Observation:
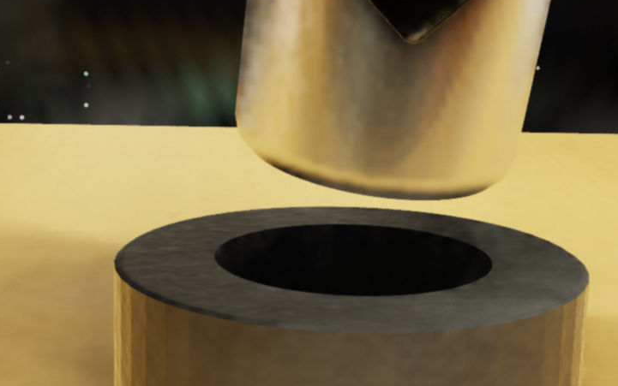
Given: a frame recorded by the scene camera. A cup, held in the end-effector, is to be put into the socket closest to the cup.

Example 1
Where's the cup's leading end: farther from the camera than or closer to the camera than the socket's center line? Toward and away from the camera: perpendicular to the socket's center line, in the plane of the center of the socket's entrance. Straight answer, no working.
Closer
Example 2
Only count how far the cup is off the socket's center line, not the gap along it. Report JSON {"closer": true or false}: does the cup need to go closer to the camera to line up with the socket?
{"closer": false}
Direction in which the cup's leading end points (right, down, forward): [-0.16, 0.93, 0.32]
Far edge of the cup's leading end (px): [374, 122]
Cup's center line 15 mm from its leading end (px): [384, 82]
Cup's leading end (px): [372, 157]
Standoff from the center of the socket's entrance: 22 mm
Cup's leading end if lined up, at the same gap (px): [358, 147]
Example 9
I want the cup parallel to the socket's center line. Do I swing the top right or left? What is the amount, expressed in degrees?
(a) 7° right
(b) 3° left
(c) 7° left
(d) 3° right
c
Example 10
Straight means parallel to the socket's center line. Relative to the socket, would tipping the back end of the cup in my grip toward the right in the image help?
No
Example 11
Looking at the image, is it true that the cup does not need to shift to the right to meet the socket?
Yes
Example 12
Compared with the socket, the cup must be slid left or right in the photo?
Left
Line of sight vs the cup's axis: 72°
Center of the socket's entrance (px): [354, 256]
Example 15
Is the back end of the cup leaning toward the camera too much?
Yes
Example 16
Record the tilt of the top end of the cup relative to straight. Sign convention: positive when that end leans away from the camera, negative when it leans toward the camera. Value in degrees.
-8°
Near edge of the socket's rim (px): [351, 295]
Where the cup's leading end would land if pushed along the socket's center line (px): [367, 271]
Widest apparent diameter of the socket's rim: 278 px
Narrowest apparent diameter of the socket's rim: 71 px
